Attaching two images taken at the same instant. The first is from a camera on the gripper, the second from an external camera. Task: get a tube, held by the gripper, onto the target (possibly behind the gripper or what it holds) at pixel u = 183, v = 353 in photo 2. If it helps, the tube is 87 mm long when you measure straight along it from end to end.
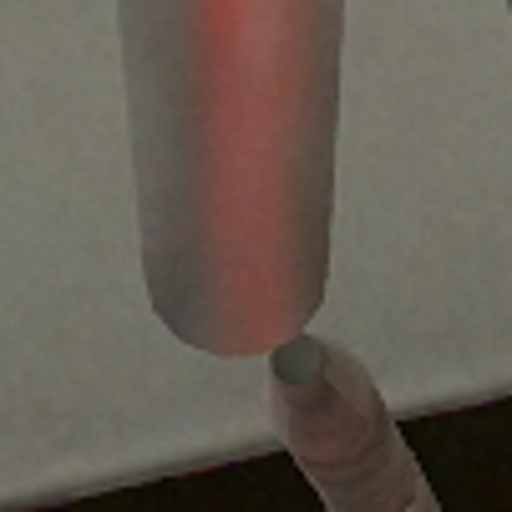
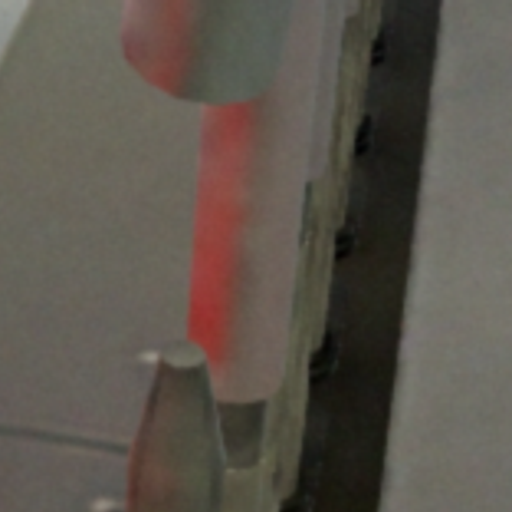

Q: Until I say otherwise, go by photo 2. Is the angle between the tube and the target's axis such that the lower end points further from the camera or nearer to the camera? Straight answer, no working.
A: further
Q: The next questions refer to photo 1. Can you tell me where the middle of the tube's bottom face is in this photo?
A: (236, 265)
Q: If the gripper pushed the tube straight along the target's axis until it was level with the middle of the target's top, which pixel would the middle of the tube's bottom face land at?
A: (294, 359)
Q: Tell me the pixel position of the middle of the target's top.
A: (294, 359)
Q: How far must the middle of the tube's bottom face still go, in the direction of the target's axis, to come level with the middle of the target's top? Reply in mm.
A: 28 mm
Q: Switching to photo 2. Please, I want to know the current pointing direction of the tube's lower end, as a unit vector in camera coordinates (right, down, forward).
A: [-0.23, 0.56, 0.80]
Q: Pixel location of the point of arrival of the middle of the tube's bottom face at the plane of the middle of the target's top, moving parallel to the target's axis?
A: (182, 353)
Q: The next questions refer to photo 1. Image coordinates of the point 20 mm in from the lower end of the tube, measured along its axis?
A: (233, 123)
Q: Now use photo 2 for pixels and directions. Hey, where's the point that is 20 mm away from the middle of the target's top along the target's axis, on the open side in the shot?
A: (195, 145)
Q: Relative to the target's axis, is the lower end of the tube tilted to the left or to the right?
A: left
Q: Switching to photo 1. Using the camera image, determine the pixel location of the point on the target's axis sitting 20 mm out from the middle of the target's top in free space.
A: (255, 295)
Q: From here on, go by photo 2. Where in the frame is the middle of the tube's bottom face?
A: (201, 49)
